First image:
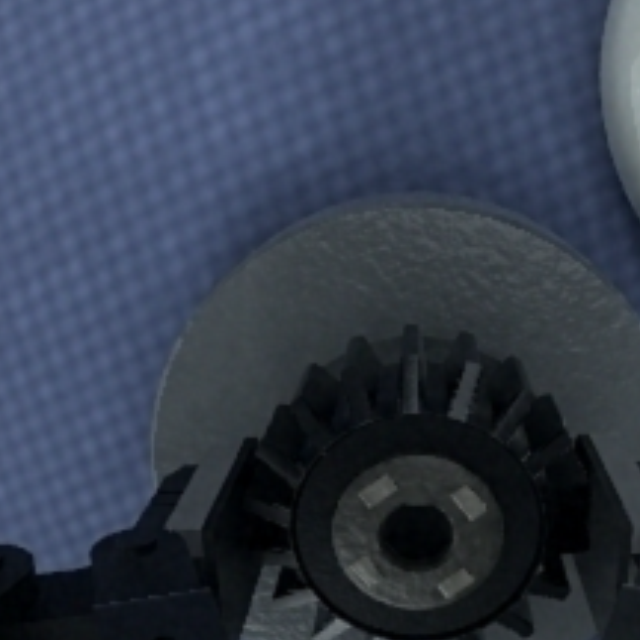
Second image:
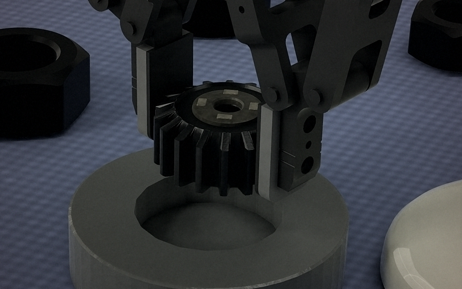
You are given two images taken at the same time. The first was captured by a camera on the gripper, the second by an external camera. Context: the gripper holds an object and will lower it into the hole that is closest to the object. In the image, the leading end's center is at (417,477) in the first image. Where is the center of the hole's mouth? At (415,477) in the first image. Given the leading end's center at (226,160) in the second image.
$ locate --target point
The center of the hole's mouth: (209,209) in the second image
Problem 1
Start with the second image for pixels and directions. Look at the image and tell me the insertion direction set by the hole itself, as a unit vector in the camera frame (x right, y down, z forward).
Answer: [-0.03, 0.87, 0.49]
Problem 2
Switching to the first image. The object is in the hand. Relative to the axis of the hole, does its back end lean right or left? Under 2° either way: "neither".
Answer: neither
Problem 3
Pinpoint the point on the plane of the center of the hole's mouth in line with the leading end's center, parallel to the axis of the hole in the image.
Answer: (418,440)
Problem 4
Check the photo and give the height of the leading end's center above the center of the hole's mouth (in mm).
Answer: 18.1
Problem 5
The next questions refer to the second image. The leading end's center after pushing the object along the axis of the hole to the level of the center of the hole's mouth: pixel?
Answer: (224,202)
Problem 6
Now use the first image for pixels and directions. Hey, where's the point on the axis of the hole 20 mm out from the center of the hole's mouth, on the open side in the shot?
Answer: (414,522)
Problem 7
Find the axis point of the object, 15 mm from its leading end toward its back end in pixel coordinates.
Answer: (417,515)
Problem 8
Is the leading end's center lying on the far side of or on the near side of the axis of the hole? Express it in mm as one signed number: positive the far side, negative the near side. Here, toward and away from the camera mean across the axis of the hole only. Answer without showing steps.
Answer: -7.3
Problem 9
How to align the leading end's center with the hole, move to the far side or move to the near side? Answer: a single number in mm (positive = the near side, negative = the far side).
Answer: -7.3
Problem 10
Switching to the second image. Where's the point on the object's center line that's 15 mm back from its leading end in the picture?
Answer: (227,123)
